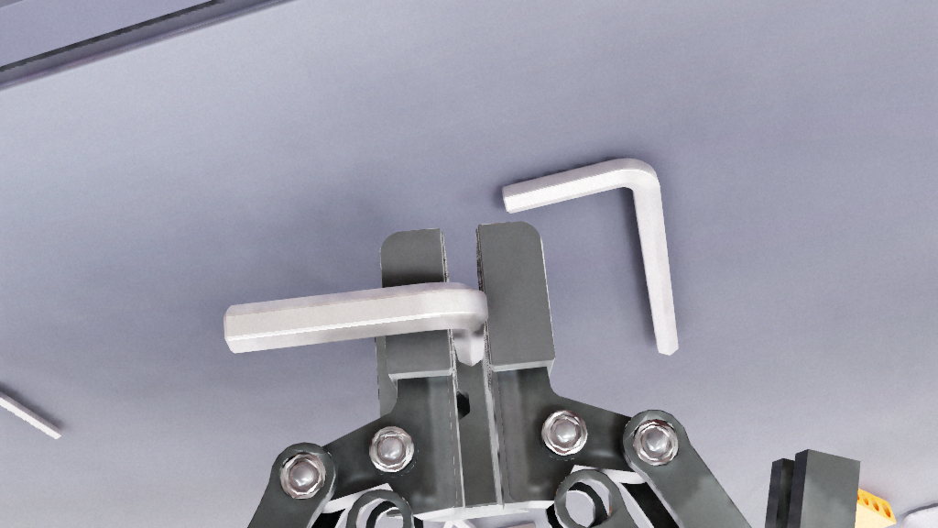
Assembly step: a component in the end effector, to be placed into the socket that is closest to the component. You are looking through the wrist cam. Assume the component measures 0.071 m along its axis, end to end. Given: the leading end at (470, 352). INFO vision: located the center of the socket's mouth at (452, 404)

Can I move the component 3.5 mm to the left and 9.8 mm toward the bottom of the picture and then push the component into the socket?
No. Tilt the component's rear end 11° to the left and 8° toward the top of the picture, pivoting on its leading end. Then make that move, and push it straight in.

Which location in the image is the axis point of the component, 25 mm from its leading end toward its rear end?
(469, 340)

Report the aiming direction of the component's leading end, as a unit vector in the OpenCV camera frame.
[0.01, 0.19, 0.98]

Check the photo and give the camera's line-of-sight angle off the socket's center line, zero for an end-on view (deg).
16

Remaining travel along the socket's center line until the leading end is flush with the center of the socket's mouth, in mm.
0.8 mm

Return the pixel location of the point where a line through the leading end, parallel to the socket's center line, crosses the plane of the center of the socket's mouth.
(470, 353)

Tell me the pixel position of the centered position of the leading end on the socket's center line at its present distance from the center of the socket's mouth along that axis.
(451, 404)
